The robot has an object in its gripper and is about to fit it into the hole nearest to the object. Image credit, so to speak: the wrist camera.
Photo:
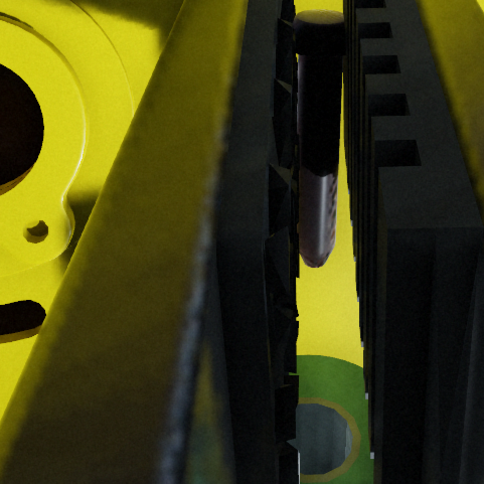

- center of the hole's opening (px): (311, 437)
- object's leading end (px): (314, 261)
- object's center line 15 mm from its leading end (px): (318, 114)
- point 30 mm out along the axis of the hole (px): (321, 154)
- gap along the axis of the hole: 14 mm
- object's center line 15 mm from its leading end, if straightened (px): (318, 122)
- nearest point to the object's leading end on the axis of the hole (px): (315, 312)
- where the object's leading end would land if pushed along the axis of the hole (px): (310, 379)
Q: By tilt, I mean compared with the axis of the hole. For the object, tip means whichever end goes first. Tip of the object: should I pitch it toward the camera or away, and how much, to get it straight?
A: Away, 6°
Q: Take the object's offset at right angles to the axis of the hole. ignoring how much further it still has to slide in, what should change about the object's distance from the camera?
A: make it closer
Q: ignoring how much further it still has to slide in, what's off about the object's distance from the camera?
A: it's too far
